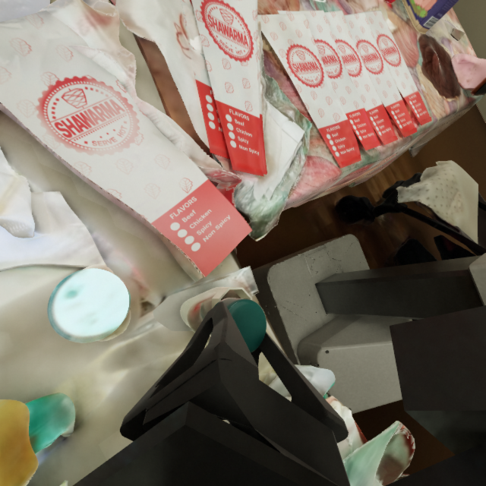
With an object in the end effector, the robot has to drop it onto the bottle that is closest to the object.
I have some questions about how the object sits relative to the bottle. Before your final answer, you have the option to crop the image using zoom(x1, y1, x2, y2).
zoom(170, 250, 290, 370)
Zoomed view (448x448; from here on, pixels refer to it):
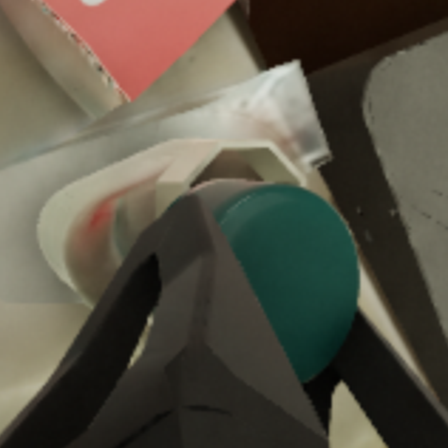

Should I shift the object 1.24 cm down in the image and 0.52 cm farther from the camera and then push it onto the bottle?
No. That move goes the wrong way. Swing the object's rear end 2° up in the image and 7° closer to the camera, pivoting on its leading end. Shift the object 1.24 cm up in the image and 0.52 cm farther from the camera. Then slide it straight on.
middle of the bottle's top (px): (246, 209)
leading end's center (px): (224, 271)
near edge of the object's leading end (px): (141, 262)
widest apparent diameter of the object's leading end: 191 px
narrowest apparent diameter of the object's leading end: 157 px
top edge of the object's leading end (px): (238, 179)
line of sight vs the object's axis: 30°
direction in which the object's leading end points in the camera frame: [-0.52, 0.14, 0.84]
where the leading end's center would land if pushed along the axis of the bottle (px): (215, 269)
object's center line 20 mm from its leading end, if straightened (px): (266, 280)
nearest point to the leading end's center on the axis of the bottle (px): (256, 209)
